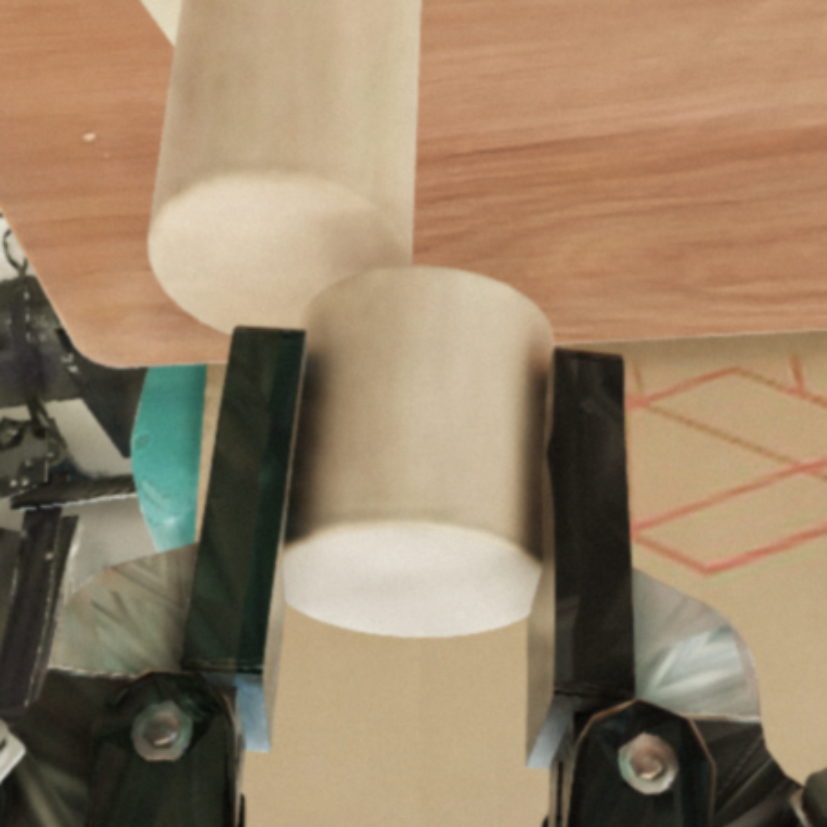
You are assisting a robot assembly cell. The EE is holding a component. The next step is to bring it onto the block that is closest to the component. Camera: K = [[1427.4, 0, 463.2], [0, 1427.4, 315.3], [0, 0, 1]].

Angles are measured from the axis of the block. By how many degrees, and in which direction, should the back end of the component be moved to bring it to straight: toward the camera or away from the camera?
5°, toward the camera
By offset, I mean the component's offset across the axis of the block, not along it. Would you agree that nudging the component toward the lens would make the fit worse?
Yes
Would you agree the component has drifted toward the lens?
Yes
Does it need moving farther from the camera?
Yes.
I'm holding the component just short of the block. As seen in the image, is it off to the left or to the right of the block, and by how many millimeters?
To the right, 17.6 mm
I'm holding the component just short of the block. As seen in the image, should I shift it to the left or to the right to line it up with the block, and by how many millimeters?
To the left, 17.6 mm
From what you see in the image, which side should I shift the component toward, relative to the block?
The left
